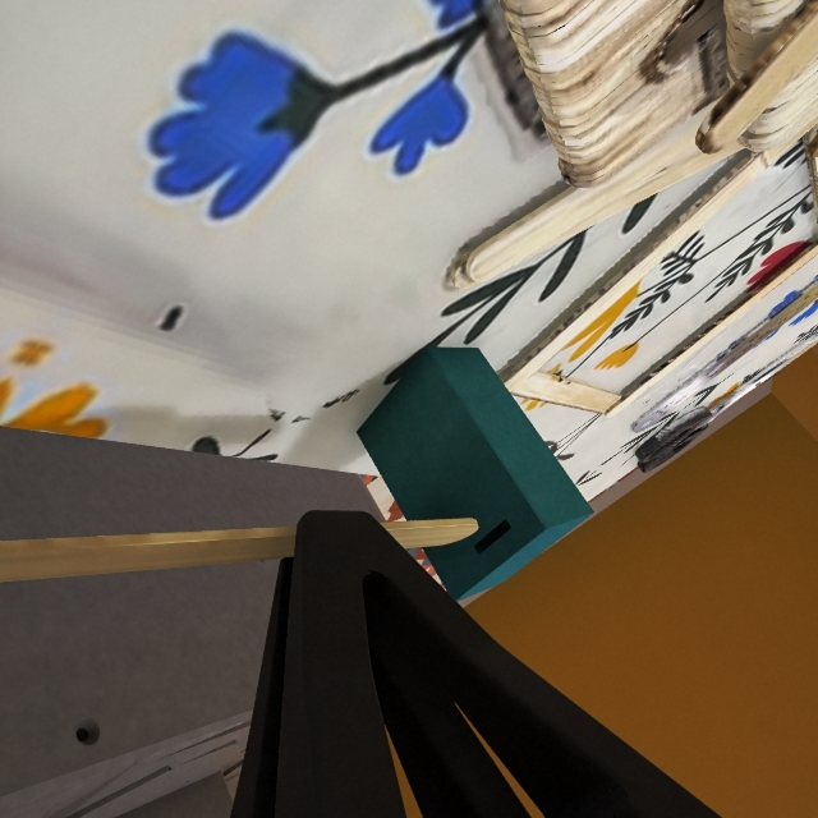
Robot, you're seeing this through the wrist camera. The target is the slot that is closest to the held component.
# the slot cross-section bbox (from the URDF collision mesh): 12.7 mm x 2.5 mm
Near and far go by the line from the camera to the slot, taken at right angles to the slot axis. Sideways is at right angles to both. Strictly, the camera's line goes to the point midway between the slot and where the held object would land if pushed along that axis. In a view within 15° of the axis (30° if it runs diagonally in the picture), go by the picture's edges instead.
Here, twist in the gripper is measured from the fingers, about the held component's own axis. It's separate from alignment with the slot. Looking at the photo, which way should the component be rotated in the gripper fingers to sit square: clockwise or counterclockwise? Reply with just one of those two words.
counterclockwise

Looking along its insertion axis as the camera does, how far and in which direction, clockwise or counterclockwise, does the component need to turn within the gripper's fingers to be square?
It needs to turn 11.0° counterclockwise in the fingers.

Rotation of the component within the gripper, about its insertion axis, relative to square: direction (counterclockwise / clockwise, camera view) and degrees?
clockwise, 11.0°

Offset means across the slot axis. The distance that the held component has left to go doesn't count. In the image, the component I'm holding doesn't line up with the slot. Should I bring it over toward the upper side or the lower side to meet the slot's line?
lower

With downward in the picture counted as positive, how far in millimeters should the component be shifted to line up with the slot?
+2.8 mm

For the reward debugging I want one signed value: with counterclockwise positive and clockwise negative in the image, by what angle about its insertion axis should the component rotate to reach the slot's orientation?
8.3°

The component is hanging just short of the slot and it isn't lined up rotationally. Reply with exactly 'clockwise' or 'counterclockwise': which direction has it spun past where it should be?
clockwise

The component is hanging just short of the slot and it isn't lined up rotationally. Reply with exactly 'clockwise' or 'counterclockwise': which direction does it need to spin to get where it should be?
counterclockwise

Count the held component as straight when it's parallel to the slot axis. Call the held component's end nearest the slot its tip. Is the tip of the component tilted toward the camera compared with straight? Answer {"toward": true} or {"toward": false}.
{"toward": true}

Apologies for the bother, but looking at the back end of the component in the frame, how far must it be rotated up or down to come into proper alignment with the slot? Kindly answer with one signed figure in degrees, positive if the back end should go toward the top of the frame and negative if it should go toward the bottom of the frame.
-9.2°

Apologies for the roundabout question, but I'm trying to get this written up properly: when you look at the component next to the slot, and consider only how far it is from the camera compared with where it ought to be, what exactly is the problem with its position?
It's too close to the camera

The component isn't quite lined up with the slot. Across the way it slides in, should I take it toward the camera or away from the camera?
away

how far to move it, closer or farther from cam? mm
farther, 2.7 mm
